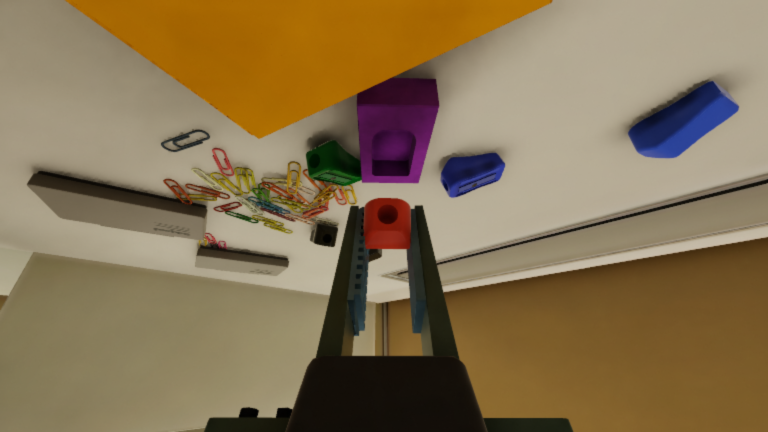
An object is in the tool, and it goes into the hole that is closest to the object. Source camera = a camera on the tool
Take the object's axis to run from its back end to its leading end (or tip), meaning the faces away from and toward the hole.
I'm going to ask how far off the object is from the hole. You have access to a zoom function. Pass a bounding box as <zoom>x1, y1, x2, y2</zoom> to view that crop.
<zoom>240, 70, 460, 290</zoom>
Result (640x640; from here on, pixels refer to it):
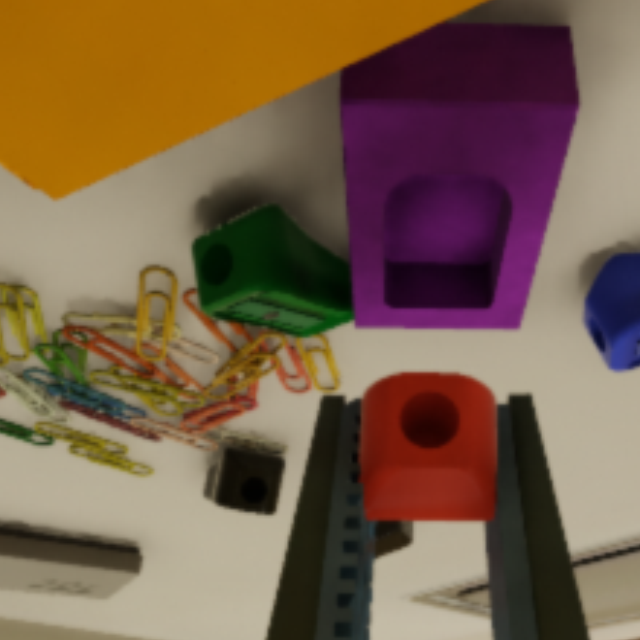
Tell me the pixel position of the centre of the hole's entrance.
(443, 249)
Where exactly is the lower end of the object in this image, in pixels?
(427, 415)
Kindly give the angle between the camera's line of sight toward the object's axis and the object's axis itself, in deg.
70°
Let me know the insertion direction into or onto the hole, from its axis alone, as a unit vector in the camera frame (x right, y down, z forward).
[-0.01, -0.90, 0.44]
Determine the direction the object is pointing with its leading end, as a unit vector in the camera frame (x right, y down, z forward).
[0.02, -0.95, 0.33]
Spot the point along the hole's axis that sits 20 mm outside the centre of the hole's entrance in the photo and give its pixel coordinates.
(446, 347)
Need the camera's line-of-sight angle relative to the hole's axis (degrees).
52°
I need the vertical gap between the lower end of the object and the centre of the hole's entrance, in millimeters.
33.4 mm
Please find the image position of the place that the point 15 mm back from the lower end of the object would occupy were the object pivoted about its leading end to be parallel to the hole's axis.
(428, 506)
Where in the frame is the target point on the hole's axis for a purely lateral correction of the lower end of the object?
(447, 420)
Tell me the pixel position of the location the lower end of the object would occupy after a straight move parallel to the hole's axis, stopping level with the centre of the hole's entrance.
(425, 243)
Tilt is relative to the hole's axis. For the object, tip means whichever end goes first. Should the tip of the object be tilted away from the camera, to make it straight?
Yes
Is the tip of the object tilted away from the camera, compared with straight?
No
